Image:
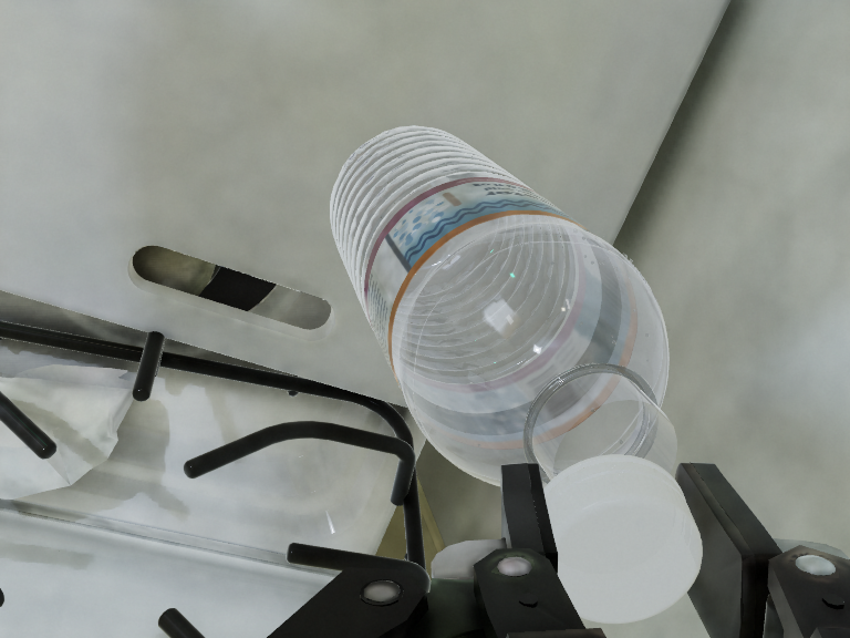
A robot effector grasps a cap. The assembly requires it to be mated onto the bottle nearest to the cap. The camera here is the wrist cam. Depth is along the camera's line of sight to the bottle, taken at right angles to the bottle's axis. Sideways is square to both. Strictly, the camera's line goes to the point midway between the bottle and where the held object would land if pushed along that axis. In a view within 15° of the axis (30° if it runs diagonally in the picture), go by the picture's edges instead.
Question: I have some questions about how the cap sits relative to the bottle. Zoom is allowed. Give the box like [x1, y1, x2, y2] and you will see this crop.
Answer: [430, 318, 750, 638]
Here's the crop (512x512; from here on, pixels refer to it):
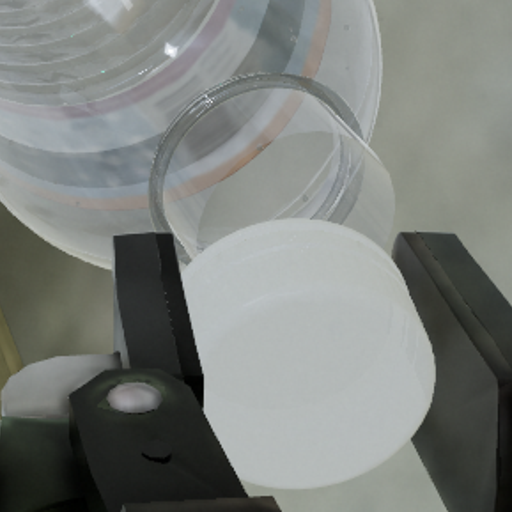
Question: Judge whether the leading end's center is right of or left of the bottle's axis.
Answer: left
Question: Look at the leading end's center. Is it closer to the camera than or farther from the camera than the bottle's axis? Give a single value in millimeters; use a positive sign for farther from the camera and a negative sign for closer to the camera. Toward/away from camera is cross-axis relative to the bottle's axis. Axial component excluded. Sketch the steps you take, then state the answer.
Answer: Leading end at (284, 323), bottle at (261, 180)
Gap along the axis ≈ 15.5 mm
Pushed straight on, it lands at (233, 252)
Its miss has a component of 41.0 px farther from the camera
Scale that way ≈ 6.52 px/mm
Offset = 41.0 / 6.52 = 6.3 mm
=> +6.3
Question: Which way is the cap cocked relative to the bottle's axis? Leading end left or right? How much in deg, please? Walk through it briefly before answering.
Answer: Leading end at (284, 323)
10 mm back along its center line: (304, 380)
If it were straight, that would be at (322, 376)
The difference has a component of 16.9 px left
At about 9.22 px/mm, that's 16.9 / 9.22 = 1.8 mm
Its back end leans asin(1.8 / 10) = 10° that way, so its leading end points right
=> right, 10°
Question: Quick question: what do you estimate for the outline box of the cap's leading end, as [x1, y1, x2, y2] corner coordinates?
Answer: [160, 217, 408, 422]
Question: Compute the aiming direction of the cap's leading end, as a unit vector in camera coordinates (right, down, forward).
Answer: [-0.02, -0.41, 0.91]
